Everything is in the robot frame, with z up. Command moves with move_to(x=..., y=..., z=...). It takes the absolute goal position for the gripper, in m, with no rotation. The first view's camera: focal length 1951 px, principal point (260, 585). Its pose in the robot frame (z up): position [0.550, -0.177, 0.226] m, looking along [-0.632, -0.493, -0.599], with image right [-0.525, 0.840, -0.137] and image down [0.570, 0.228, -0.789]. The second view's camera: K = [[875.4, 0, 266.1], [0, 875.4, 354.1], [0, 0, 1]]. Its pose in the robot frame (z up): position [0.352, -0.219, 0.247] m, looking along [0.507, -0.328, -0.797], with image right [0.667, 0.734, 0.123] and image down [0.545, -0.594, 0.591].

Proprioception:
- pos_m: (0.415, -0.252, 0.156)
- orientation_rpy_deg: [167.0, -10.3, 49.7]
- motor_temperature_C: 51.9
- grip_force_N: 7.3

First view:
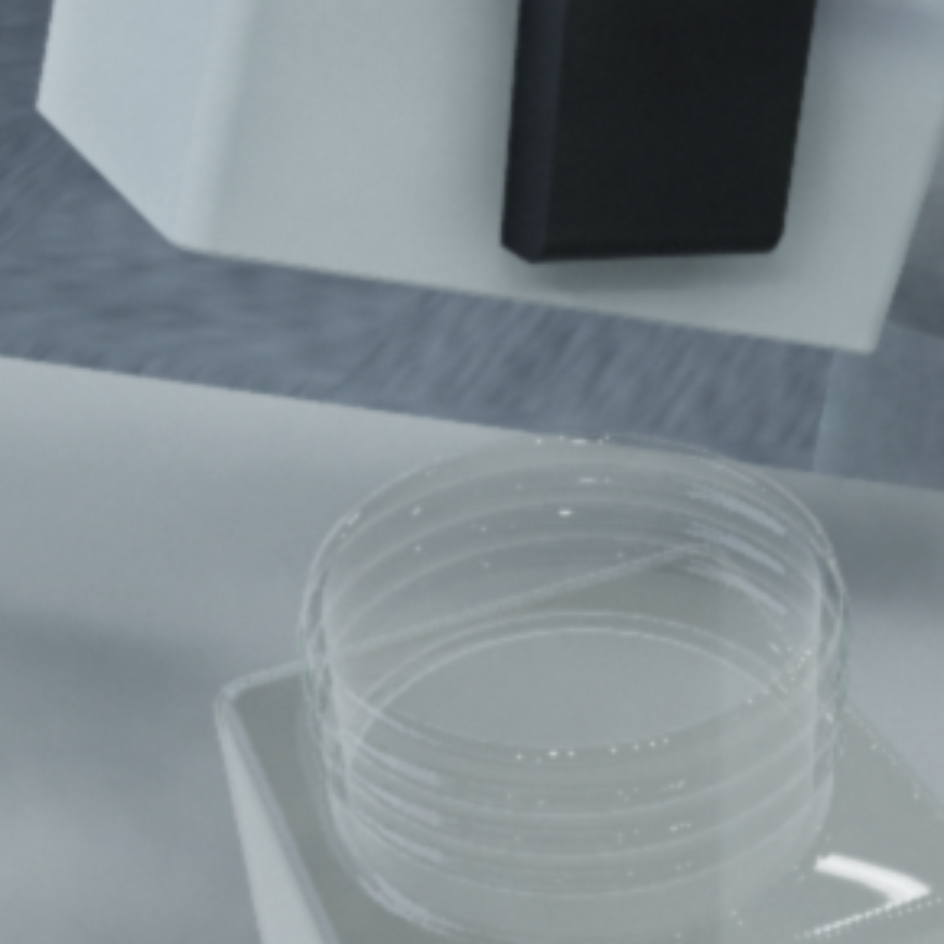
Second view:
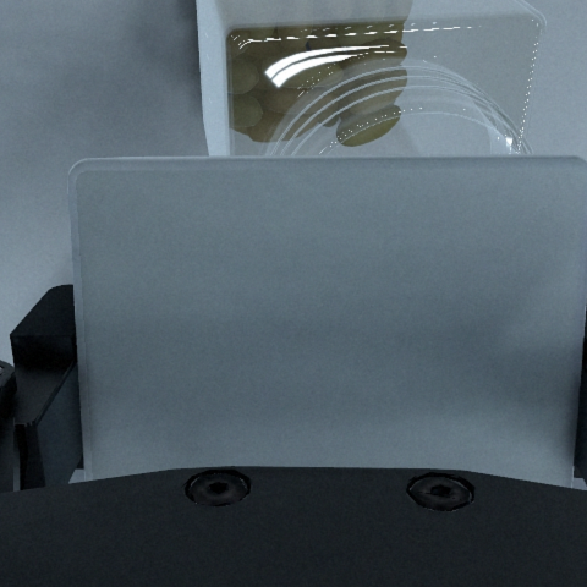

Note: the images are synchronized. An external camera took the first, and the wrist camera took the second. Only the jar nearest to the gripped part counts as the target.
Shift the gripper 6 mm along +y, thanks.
move_to(x=0.415, y=-0.246, z=0.156)
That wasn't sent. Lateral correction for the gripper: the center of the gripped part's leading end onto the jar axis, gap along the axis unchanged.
move_to(x=0.425, y=-0.235, z=0.156)
